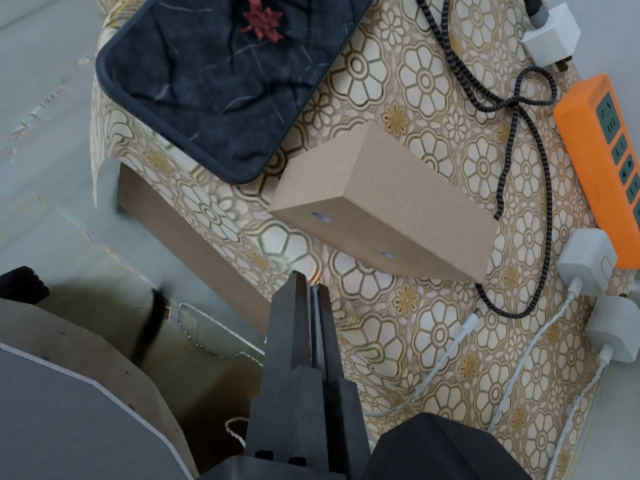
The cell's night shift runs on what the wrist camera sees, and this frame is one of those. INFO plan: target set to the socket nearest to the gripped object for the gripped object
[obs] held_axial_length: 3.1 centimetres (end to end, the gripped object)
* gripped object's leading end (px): [299, 272]
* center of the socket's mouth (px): [321, 217]
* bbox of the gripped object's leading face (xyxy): [291, 268, 306, 275]
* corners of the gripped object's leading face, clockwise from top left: [291, 268], [293, 269], [306, 275], [304, 275]
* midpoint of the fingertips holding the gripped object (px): [299, 293]
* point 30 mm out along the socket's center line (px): [294, 285]
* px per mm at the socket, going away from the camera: 0.7
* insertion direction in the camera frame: [0.35, -0.91, 0.23]
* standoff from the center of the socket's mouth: 24 mm
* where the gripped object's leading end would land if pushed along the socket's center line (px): [320, 219]
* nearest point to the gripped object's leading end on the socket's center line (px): [299, 271]
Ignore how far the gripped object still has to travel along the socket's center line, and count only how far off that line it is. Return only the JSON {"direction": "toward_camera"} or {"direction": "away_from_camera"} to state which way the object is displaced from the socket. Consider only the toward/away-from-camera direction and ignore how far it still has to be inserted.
{"direction": "away_from_camera"}
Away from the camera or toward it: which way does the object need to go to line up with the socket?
toward
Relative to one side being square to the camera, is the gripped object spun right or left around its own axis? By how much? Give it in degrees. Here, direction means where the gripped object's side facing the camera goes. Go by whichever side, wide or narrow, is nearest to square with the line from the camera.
right, 27 deg
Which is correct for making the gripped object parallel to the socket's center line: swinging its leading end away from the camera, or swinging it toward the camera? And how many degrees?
0 deg
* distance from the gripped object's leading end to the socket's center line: 3 mm
